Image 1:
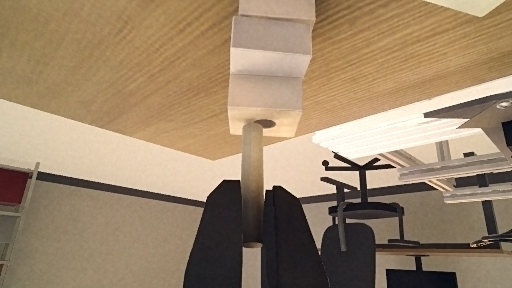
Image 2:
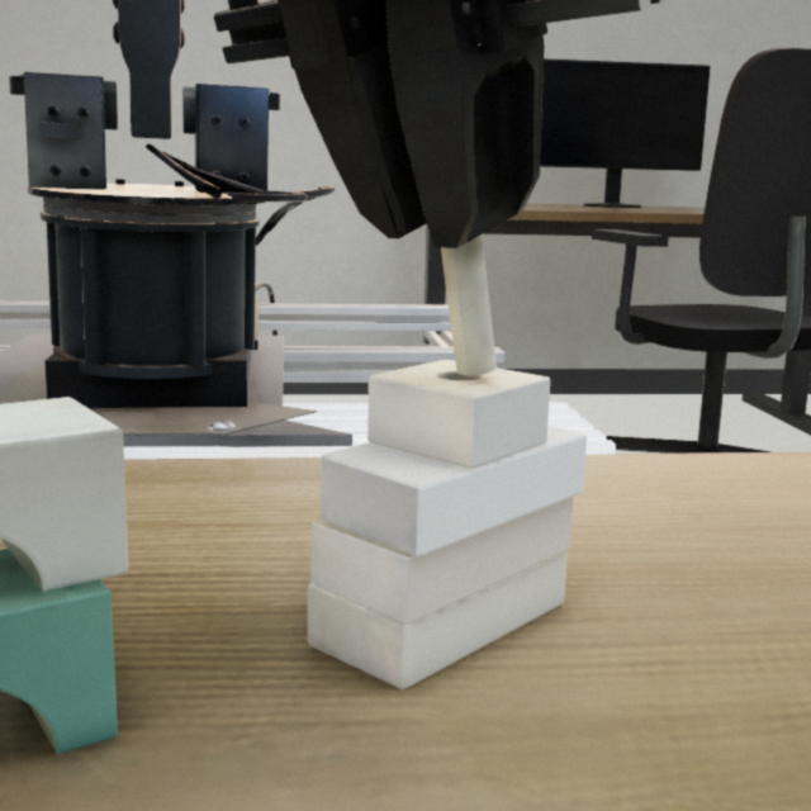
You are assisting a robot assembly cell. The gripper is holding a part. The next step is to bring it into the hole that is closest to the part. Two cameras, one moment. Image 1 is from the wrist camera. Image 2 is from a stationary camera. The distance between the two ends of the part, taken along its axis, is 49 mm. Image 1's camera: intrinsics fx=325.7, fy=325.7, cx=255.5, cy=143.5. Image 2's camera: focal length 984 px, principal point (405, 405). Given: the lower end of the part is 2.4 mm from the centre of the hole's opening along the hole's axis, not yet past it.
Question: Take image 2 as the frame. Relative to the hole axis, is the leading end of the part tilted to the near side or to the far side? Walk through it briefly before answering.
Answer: If it were straight, the part would be seen about 79° from end-on
It's seen about 70° from end-on
Its back end leans 79 - 70 = 9° to the near side, so its leading end points to the far side
Final answer: Far side

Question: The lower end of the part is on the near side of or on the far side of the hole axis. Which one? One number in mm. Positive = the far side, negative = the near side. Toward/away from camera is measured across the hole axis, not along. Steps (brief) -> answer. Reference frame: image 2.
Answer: Image 2: leading end at (476, 368), hole at (458, 375)
Image 1: leading end at (252, 128), hole at (264, 124)
Let g be the gap along the axis, d the offset away from image 2's camera, and s the offset to the right in image 2
s ≈ 3.8 mm
In image 2 it looks 1.7 mm out along the axis: 0.98 g + 0.2 d = 1.7
In image 1 it looks -4.9 mm across the axis (right is positive): 0.55 d - 0.83 s = -4.9
Solving: g = 2.4 mm, d = -3.2 mm
Final answer: -3.2

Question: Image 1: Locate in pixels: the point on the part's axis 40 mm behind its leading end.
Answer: (252, 220)

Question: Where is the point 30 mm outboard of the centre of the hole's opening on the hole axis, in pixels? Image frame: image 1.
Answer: (262, 193)

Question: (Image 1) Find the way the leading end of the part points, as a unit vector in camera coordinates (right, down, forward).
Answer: [0.00, -0.85, 0.53]

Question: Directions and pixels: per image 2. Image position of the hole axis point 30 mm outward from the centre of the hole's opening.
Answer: (464, 239)

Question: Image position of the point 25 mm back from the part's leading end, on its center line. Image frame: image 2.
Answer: (463, 257)

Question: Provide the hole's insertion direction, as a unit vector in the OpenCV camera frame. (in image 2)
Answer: [-0.02, 0.97, 0.23]

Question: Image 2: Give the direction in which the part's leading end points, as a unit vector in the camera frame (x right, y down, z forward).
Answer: [0.14, 0.92, 0.36]

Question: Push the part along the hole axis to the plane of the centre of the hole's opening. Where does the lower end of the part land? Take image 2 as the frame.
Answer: (476, 379)

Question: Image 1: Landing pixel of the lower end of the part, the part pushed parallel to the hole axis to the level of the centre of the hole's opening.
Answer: (252, 123)

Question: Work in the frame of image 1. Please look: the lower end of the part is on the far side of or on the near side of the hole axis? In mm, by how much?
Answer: Near side, 0.4 mm
